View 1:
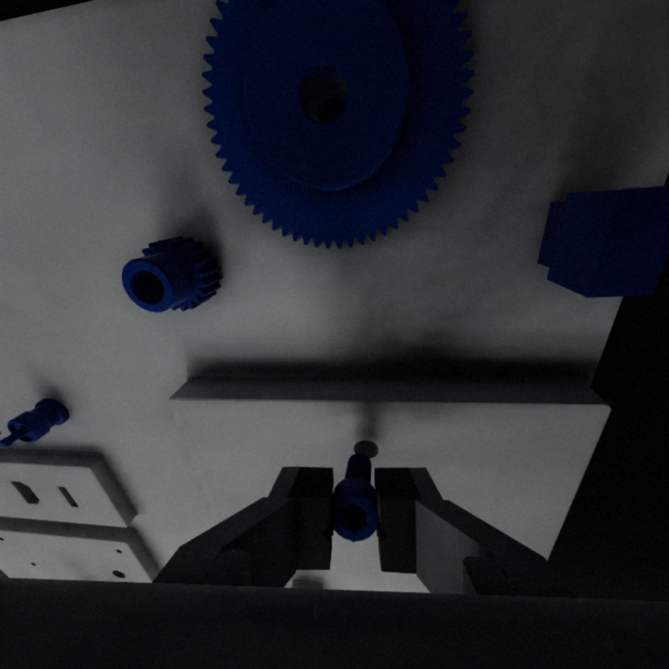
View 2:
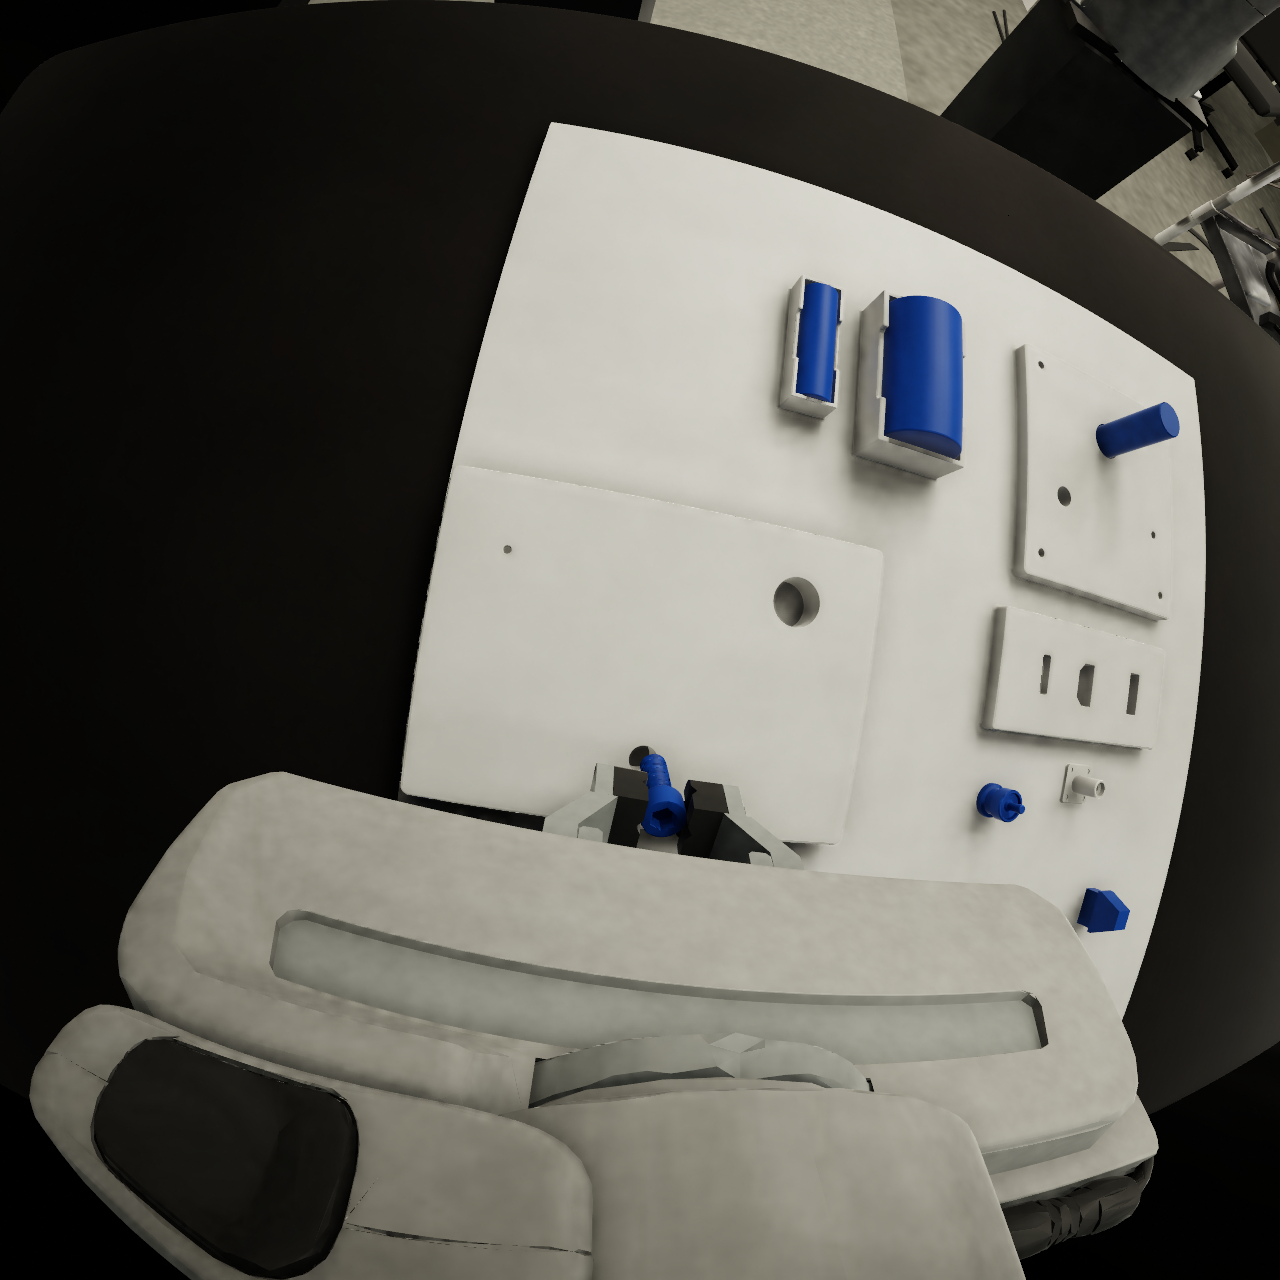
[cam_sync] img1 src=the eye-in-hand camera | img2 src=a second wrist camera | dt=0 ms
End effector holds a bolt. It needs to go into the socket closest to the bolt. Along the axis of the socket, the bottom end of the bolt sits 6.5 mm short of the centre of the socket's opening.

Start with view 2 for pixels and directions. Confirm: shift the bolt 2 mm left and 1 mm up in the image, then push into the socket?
No. Swing the bolt's rear end 3° right and 23° up in the image, pivoting on its leading end. Then make that move, and guide it straight in.
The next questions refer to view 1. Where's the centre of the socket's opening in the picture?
(366, 449)
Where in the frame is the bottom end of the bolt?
(359, 463)
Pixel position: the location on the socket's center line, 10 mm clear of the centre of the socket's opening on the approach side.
(365, 473)
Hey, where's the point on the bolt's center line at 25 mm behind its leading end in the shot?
(354, 510)
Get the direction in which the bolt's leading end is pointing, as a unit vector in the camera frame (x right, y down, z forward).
[0.15, -0.03, 0.99]
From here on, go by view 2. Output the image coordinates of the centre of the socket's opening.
(642, 760)
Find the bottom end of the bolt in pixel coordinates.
(653, 765)
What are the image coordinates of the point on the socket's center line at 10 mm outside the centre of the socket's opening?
(648, 765)
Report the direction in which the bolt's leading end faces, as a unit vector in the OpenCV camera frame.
[-0.09, -0.37, 0.92]
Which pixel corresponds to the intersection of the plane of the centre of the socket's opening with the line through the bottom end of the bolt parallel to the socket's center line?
(649, 761)
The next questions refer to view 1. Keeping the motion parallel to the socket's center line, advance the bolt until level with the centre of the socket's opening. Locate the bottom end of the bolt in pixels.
(360, 449)
